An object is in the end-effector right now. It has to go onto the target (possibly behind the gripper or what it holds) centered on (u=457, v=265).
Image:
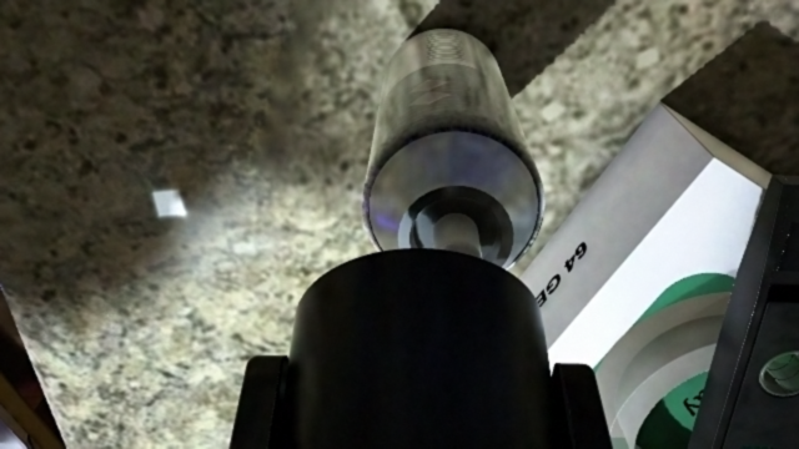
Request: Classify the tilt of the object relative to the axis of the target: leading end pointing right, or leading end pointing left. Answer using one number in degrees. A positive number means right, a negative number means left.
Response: 1
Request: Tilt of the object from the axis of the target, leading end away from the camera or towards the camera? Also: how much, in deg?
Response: Towards, 19°
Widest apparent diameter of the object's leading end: 247 px
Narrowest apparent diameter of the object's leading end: 148 px
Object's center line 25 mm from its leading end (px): (417, 440)
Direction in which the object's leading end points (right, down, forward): [0.02, -0.71, 0.70]
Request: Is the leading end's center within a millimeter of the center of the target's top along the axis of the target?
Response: No
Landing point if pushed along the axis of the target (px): (418, 265)
